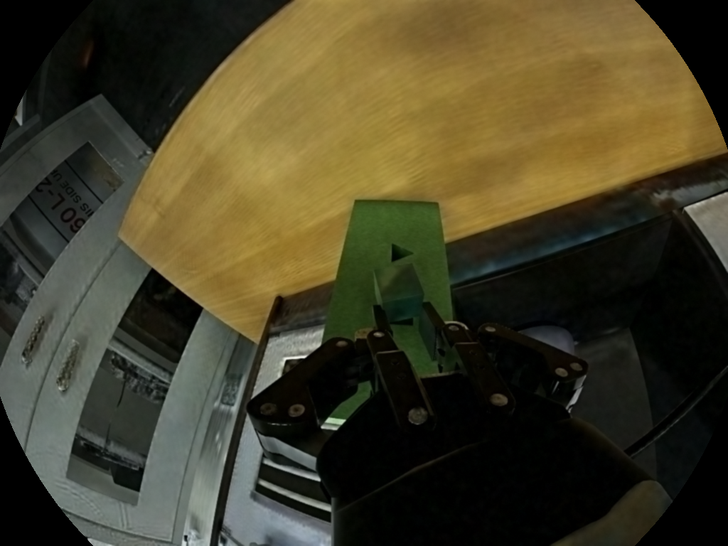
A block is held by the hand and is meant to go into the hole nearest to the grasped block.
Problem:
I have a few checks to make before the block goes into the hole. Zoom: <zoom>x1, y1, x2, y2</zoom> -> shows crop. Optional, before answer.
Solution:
<zoom>350, 250, 460, 360</zoom>
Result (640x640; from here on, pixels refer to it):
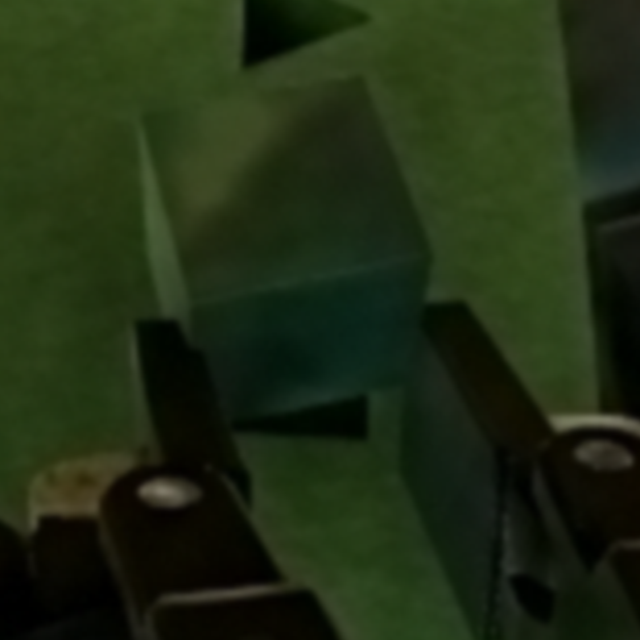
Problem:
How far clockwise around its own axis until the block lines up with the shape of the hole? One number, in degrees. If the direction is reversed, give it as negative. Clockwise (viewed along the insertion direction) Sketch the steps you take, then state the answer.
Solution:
Across its leading end, its midline runs from (168, 339) to (378, 296)
Matched to the hole, that would run from (166, 312) to (382, 322)
So it's rolled about 17° anticlockwise
Answer: +17
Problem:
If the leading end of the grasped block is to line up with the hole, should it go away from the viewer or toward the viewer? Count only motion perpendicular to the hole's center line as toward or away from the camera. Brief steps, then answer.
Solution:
Leading end at (274, 317), hole at (271, 339)
Gap along the axis ≈ 18.4 mm
Pushed straight in, it lands at (269, 397)
Its miss has a component of 58.1 px toward the viewer
Scale that way ≈ 6.73 px/mm
Offset = 58.1 / 6.73 = 8.6 mm
Answer: Away
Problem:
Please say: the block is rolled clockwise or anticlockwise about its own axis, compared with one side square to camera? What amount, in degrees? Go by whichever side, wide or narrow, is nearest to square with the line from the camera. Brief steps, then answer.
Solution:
Across its leading end, its midline runs from (168, 339) to (378, 296)
Square to the camera, that would run from (166, 312) to (382, 323)
So it's rolled about 17° anticlockwise
Answer: Anticlockwise, 17 degrees
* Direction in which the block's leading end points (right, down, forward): [0.07, 0.65, 0.76]
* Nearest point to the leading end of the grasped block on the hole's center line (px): (276, 256)
